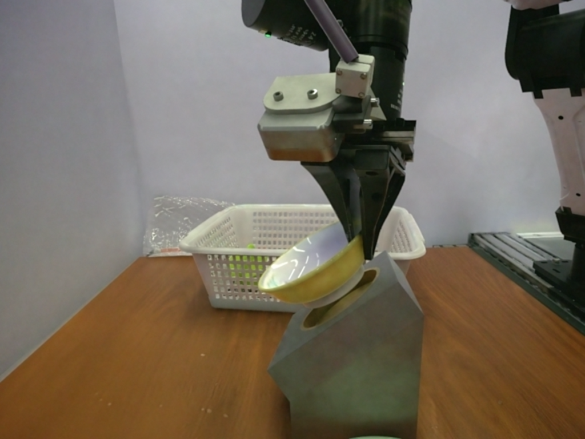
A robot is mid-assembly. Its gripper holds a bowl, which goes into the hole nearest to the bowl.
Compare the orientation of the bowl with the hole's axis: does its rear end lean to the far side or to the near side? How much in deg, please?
10 deg to the near side
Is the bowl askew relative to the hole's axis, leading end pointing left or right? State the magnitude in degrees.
4 deg left
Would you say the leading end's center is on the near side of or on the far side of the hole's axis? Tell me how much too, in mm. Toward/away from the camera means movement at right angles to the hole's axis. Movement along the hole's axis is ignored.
Can't tell exactly from this view: probably between 16.0 mm to the near side and 2.0 mm to the far side. A closer look or another angle would help.
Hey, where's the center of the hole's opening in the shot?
[339, 297]
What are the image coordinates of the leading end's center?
[333, 285]
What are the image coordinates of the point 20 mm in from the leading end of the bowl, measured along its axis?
[322, 269]
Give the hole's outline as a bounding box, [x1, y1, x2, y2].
[303, 269, 376, 327]
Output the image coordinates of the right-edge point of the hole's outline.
[375, 269]
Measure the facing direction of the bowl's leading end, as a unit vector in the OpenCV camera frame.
[0.54, 0.83, 0.16]
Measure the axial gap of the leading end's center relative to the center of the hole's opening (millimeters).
13.1
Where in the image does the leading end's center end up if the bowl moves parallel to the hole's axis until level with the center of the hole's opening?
[341, 296]
